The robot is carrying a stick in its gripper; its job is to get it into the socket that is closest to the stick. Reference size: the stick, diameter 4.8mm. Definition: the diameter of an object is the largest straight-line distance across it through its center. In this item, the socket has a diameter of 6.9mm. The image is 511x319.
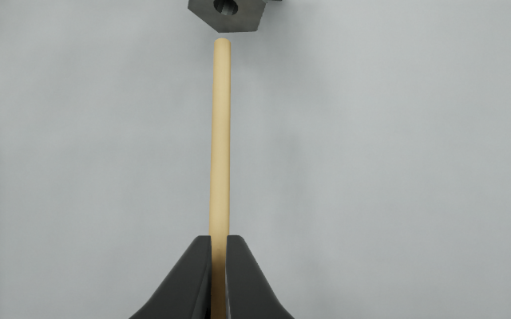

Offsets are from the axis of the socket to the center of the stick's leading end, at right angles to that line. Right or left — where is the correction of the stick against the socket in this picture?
Left
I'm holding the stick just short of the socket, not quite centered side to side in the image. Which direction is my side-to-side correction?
Leftward.
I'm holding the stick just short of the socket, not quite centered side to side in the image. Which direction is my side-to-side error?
Rightward.
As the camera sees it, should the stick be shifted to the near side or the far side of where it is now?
the near side
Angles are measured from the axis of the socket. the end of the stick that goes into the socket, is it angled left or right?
left
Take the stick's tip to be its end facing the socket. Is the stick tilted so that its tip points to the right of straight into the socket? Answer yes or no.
no
